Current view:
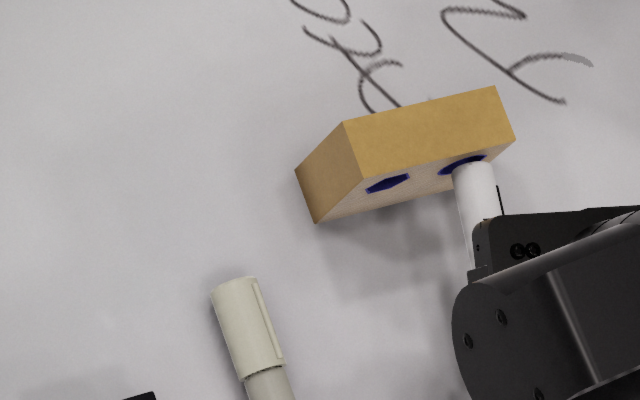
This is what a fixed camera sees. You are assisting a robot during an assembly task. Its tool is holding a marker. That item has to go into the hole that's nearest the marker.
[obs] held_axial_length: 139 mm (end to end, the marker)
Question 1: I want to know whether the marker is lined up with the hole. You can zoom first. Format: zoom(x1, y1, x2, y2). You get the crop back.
zoom(390, 130, 500, 240)
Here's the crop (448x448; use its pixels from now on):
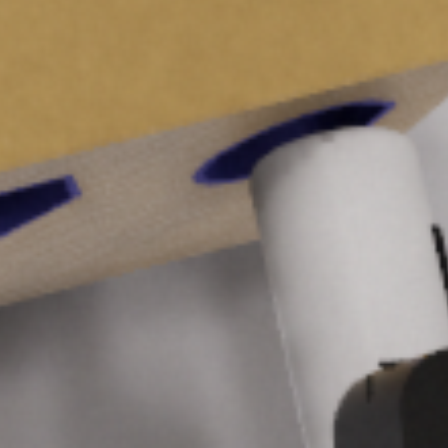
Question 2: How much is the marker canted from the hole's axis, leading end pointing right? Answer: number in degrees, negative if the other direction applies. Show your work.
Leading end at [329, 152]
10 mm back along its center line: [349, 246]
If it were straight, that would be at [364, 244]
The difference has a component of 14.6 px left
At about 10.11 px/mm, that's 14.6 / 10.11 = 1.4 mm
Its tail end leans asin(1.4 / 10) = 8° that way, so its leading end points right
So: 8
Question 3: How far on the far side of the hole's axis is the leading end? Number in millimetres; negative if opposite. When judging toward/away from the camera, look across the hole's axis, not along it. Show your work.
Leading end at [329, 152], hole at [294, 141]
Gap along the axis ≈ 2.8 mm
Pushed straight in, it lands at [319, 126]
Its miss has a component of 4.6 px towards the camera
Scale that way ≈ 2.09 px/mm
Offset = 4.6 / 2.09 = 2.2 mm
So: -2.2
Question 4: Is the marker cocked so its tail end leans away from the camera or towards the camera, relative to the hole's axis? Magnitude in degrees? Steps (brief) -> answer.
Leading end at [329, 152]
10 mm back along its center line: [349, 246]
If it were straight, that would be at [364, 244]
The difference has a component of 2.1 px towards the camera
At about 1.97 px/mm, that's 2.1 / 1.97 = 1.1 mm
Its tail end leans asin(1.1 / 10) = 6° that way, so its leading end points away from the camera
So: towards, 6°
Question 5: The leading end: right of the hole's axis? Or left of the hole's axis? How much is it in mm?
right, 2.8 mm
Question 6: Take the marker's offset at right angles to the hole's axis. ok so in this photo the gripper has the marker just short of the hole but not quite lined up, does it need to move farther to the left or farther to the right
farther to the left
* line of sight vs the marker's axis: 72°
